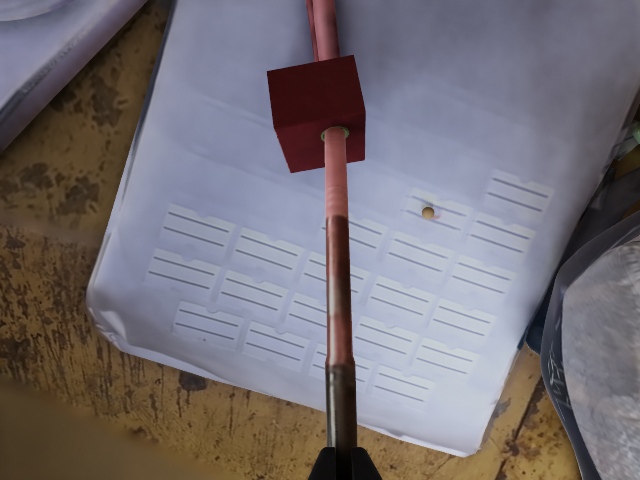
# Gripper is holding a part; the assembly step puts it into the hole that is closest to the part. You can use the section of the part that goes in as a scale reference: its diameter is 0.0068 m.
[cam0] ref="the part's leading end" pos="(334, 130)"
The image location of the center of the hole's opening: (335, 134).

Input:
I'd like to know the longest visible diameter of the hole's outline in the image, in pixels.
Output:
24
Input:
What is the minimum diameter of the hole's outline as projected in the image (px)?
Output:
13
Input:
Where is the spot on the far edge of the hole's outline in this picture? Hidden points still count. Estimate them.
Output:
(336, 141)
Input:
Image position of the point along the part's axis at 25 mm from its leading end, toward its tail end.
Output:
(336, 200)
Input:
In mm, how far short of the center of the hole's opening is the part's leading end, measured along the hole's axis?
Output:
1.3 mm
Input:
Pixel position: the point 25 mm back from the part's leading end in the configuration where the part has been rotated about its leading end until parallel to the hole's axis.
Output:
(347, 200)
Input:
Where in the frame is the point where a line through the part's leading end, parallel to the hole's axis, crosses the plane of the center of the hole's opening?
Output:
(334, 127)
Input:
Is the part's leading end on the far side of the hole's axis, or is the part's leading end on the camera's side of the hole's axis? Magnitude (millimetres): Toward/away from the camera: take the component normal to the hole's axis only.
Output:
4.4 mm to the camera's side
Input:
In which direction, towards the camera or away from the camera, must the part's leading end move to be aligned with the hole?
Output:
Away
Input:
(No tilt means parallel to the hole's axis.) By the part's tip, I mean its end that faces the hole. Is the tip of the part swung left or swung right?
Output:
It's swung right.
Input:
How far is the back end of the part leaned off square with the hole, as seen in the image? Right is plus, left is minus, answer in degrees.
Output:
-8°
